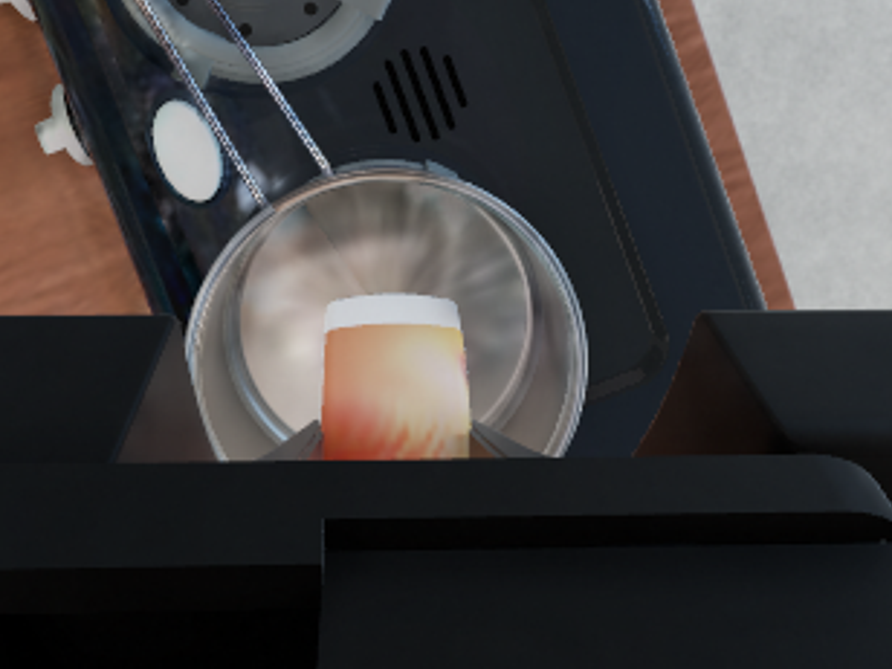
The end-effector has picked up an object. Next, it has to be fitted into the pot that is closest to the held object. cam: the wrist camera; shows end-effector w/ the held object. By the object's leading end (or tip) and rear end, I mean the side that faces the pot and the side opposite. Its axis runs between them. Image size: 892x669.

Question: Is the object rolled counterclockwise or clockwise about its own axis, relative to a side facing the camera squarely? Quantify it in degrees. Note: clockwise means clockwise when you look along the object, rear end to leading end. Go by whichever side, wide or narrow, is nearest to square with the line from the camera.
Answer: 3.4° clockwise
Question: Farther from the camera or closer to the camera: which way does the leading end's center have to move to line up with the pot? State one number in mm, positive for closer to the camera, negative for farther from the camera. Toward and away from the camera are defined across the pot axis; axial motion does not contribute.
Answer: +1
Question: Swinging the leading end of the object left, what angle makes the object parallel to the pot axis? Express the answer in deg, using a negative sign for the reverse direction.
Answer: -0.3
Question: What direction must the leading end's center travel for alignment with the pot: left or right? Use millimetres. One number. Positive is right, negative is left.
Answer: 0
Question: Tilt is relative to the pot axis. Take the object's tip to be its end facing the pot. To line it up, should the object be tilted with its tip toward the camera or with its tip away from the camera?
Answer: Tilt it 3.6° with its tip toward the camera.
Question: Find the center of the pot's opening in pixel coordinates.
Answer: (388, 370)
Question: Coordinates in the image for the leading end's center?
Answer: (391, 431)
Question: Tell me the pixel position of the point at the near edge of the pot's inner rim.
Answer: (378, 181)
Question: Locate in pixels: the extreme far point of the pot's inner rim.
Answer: (398, 556)
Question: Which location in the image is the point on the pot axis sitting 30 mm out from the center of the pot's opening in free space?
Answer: (392, 444)
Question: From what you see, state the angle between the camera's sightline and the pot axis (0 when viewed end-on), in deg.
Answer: 26.9
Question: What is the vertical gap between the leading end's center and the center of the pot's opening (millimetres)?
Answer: 24
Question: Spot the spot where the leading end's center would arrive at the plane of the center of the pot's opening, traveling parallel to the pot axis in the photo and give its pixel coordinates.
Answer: (388, 372)
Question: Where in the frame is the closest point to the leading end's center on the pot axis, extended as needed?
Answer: (391, 428)
